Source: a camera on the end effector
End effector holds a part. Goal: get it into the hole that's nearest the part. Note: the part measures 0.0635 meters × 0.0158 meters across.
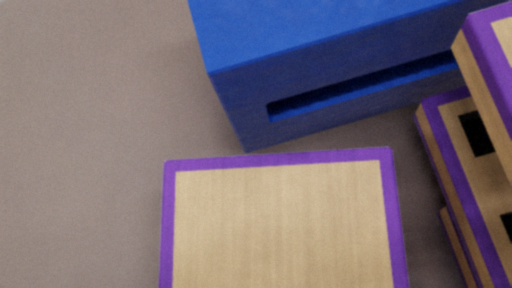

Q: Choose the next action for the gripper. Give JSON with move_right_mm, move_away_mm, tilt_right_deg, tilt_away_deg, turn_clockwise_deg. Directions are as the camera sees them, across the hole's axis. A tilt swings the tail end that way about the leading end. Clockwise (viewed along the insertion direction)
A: {"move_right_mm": 32.9, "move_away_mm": 13.2, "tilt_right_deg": 13, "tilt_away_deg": 5, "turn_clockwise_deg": 0}
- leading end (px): [277, 161]
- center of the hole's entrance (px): [367, 84]
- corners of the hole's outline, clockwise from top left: [265, 103], [477, 41], [461, 66], [269, 123]
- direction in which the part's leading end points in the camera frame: [-0.03, -0.94, 0.35]
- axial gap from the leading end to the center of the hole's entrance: 18.0 mm
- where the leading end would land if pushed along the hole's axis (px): [260, 105]
